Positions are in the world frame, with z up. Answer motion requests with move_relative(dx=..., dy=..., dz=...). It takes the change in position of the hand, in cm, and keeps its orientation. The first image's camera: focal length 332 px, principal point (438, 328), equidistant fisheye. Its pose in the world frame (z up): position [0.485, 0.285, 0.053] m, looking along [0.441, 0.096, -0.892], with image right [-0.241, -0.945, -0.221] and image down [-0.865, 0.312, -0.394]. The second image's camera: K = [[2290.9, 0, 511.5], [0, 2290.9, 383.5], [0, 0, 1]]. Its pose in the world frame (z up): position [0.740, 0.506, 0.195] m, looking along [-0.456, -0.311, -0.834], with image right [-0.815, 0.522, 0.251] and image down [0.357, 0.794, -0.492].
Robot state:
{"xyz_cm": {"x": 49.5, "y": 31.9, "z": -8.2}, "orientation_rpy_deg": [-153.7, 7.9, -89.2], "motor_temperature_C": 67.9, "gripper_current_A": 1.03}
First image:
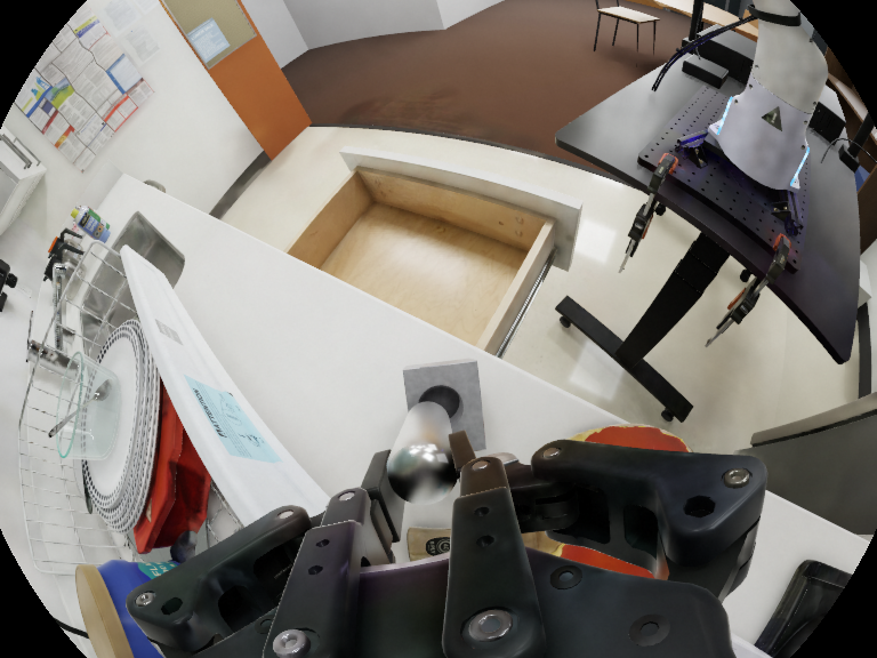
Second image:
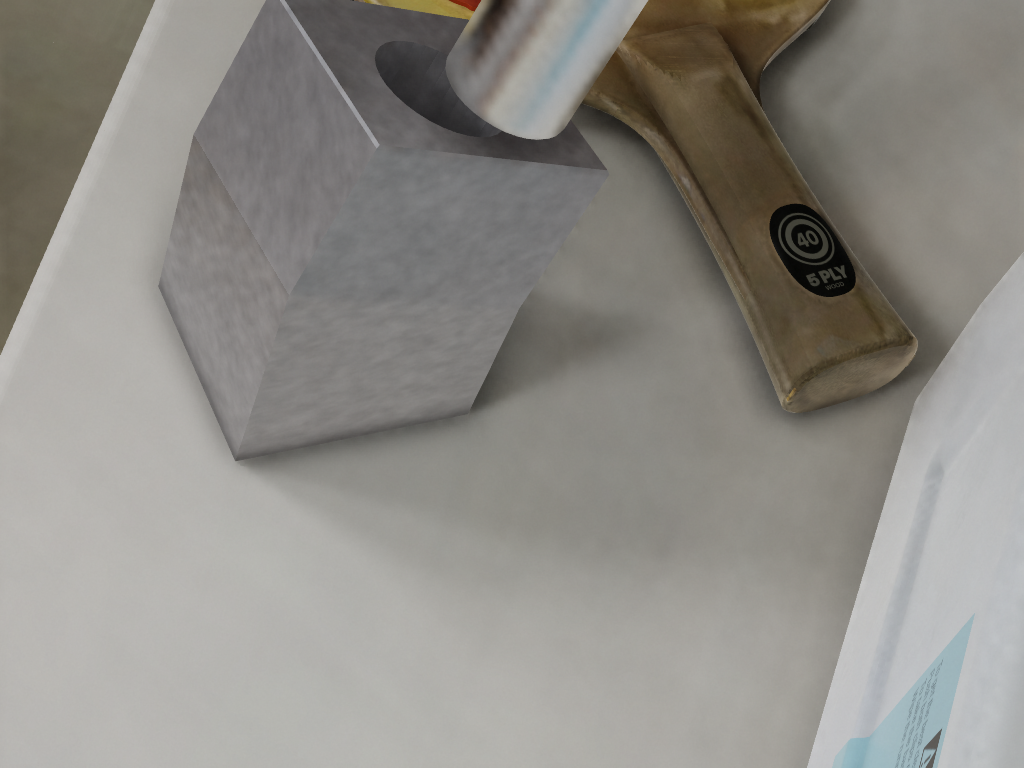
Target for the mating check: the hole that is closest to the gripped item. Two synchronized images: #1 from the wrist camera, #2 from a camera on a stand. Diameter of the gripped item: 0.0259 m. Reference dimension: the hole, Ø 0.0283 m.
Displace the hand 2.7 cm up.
move_relative(dx=0.0, dy=0.0, dz=2.7)

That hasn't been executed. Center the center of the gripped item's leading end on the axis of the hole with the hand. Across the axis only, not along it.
move_relative(dx=0.5, dy=-1.0, dz=0.1)
